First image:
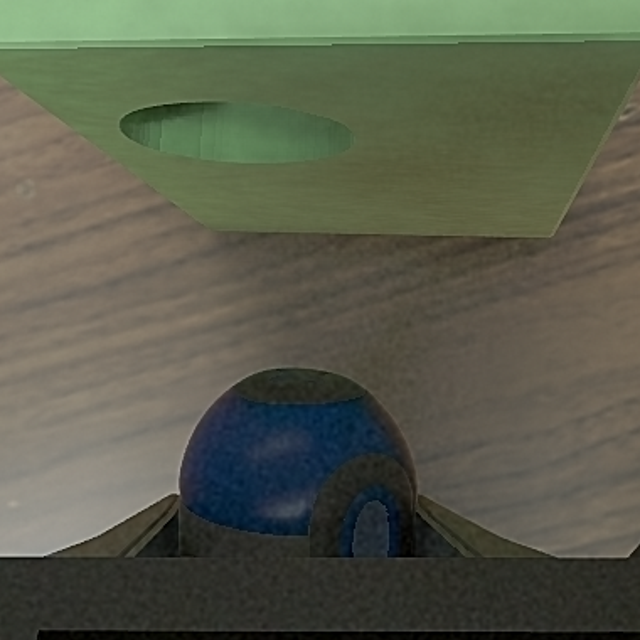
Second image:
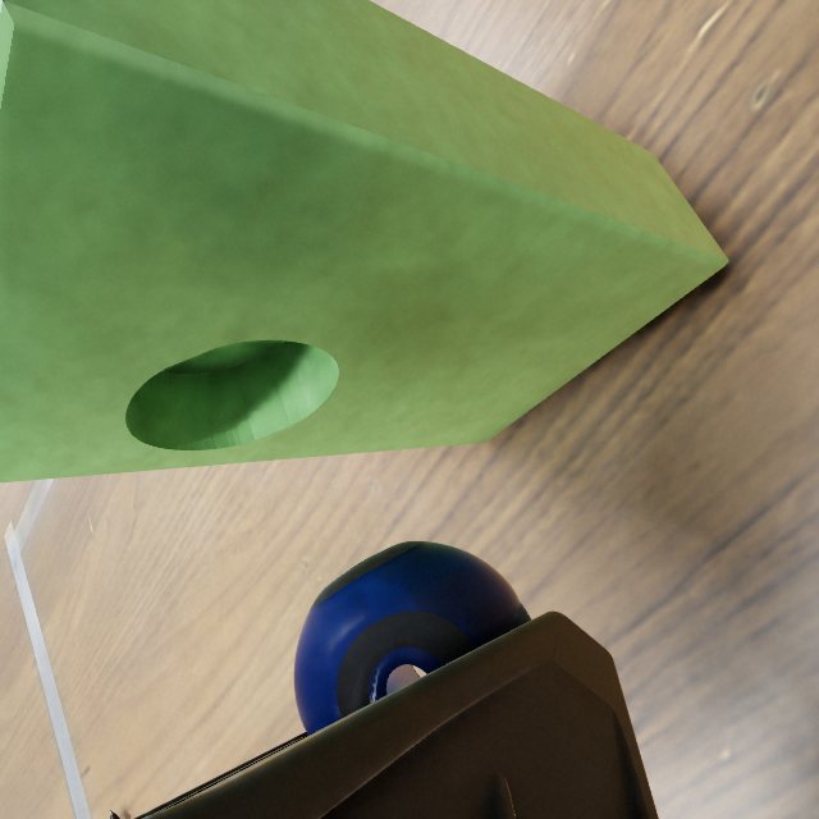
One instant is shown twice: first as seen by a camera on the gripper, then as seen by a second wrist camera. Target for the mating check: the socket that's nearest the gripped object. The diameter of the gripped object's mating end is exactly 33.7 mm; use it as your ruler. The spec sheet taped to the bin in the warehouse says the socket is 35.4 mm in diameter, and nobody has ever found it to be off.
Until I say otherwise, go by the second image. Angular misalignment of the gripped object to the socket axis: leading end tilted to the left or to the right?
left
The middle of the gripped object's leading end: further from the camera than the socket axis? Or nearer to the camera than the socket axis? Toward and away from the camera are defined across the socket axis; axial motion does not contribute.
nearer
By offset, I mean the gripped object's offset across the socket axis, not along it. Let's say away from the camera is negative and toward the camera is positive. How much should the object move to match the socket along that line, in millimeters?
-5 mm
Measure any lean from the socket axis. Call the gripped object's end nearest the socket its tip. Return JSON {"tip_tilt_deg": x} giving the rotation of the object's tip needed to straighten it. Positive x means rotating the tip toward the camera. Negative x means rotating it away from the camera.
{"tip_tilt_deg": -9}
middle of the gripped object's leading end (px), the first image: (300, 374)
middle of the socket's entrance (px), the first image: (237, 135)
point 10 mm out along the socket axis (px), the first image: (233, 201)
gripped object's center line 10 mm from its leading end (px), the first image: (299, 446)
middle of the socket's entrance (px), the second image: (238, 401)
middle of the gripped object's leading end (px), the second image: (359, 562)
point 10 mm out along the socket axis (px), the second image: (253, 453)
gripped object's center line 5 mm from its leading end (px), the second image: (377, 593)
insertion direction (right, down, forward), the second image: [-0.35, -0.86, 0.37]
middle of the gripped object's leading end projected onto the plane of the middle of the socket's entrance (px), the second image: (294, 369)
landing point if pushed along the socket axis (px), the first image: (309, 145)
